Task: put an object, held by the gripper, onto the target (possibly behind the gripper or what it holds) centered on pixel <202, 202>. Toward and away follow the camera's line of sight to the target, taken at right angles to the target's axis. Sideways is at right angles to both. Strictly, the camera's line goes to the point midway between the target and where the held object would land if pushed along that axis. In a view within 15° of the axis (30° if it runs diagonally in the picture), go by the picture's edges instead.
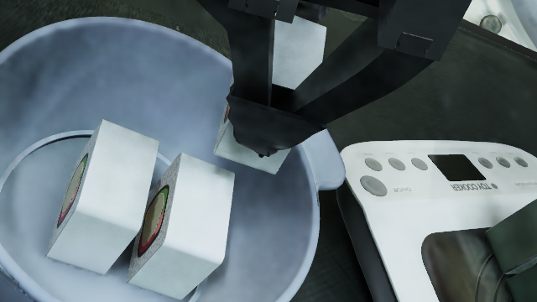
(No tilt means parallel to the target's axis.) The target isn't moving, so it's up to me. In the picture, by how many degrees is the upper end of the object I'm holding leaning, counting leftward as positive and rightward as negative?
9°

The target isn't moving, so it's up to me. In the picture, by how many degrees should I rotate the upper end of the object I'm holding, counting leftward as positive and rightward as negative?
-9°

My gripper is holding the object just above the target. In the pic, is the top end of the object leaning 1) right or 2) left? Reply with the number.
2

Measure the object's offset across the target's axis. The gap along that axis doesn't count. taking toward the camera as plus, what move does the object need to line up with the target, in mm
+19.6 mm

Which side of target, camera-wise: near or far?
Far.

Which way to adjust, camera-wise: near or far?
Near.
